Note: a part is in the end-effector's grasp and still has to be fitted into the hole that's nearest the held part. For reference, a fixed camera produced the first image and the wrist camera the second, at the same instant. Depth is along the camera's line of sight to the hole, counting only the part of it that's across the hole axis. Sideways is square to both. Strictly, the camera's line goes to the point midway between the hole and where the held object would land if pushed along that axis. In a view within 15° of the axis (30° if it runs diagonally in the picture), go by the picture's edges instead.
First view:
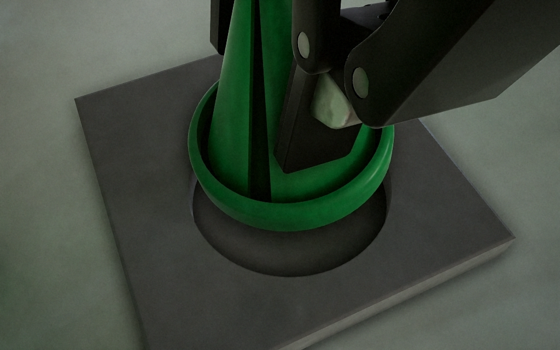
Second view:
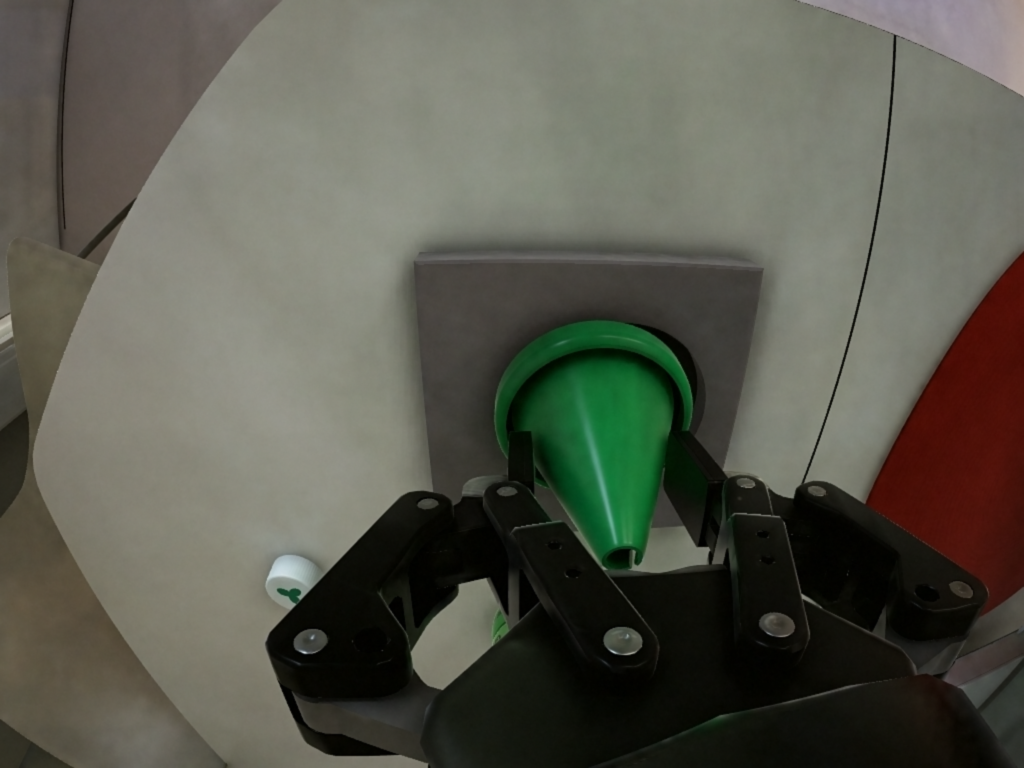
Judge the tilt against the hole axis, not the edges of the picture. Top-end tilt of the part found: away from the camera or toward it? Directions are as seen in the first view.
The top end is tilted 2° toward the camera.

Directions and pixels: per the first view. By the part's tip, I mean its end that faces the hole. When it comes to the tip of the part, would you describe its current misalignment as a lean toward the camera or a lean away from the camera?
Away

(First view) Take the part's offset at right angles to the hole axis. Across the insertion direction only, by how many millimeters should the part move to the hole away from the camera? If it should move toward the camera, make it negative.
-12 mm

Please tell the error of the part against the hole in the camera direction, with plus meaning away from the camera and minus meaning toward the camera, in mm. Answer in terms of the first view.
+12 mm

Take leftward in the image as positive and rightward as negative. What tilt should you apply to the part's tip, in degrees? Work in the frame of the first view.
6°
